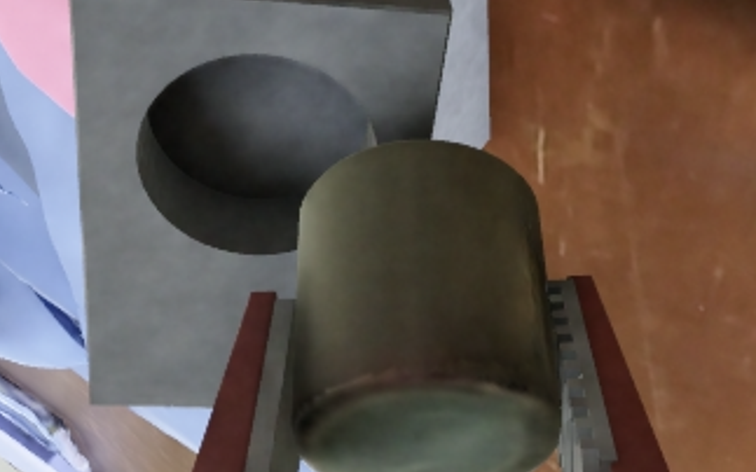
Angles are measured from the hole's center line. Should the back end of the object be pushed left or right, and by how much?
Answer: Right, 4°
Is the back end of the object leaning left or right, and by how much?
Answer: Left, 4°
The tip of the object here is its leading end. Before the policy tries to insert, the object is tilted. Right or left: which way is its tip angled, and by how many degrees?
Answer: Right, 4 degrees
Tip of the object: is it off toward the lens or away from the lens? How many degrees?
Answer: Toward the lens, 15°
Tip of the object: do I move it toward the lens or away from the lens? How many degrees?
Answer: Away from the lens, 15°
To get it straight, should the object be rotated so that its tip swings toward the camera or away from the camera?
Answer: Away from the camera
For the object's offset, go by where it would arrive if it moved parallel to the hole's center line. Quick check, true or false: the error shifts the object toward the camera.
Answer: False
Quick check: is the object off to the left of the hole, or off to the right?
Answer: It's off to the right.
